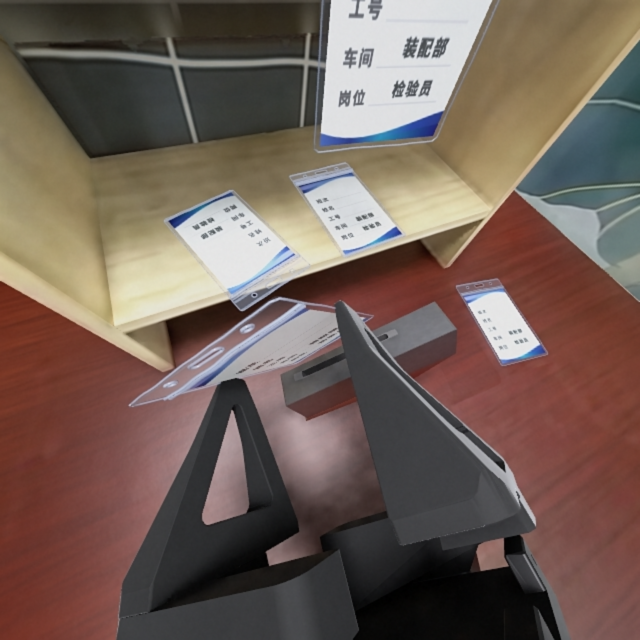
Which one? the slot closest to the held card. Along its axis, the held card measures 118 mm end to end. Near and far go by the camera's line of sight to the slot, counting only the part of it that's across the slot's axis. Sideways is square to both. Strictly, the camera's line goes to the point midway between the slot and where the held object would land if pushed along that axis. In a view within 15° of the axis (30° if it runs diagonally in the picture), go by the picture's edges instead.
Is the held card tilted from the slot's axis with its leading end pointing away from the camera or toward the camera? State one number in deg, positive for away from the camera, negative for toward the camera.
24
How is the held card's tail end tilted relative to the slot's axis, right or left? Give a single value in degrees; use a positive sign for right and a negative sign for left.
-19
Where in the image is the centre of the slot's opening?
x=343, y=355
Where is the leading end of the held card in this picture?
x=332, y=341
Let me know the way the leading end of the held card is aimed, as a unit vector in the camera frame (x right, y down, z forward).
[0.41, 0.03, 0.91]
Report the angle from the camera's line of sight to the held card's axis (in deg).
21°
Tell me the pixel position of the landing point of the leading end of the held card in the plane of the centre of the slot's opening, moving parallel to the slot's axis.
x=344, y=356
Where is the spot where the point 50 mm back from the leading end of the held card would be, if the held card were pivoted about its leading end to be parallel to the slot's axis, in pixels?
x=301, y=301
